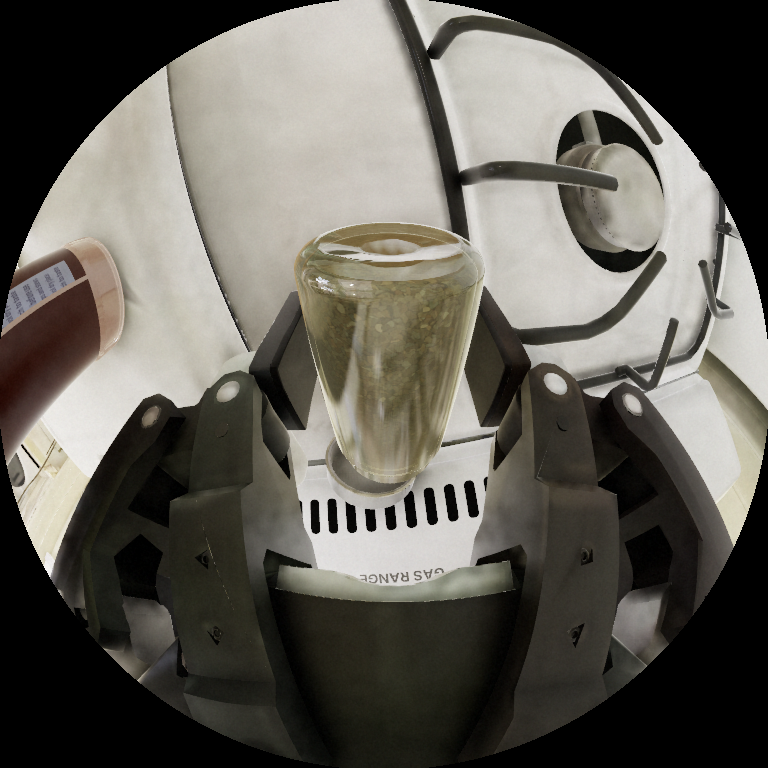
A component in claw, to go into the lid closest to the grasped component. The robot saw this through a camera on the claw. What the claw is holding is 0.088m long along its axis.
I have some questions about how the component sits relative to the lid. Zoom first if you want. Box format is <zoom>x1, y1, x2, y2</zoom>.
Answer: <zoom>200, 170, 660, 630</zoom>
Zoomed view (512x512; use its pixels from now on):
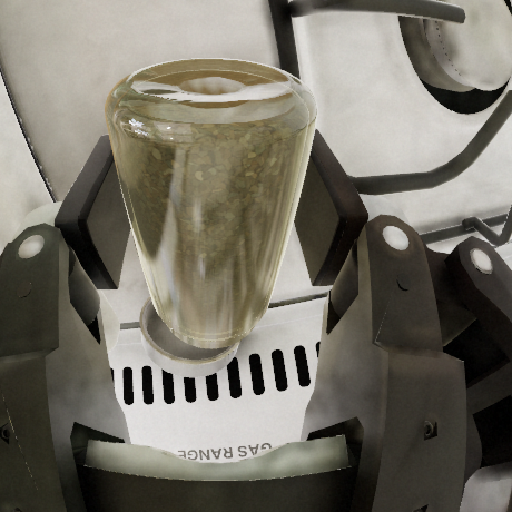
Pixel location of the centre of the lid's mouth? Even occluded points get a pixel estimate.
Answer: (193, 318)
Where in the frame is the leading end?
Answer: (211, 303)
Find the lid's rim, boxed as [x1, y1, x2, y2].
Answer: [145, 285, 239, 359]
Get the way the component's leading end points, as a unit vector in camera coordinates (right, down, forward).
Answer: [0.01, 0.68, 0.73]
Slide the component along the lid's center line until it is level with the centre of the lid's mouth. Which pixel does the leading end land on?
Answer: (207, 320)
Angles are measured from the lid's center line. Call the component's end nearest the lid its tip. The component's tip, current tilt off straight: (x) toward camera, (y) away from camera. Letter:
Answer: y
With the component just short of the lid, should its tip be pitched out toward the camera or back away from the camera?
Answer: Out toward the camera
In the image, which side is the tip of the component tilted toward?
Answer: Right
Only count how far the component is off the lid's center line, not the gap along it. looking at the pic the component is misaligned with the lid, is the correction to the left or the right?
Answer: to the left
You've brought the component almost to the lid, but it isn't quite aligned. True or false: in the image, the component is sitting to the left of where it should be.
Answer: False
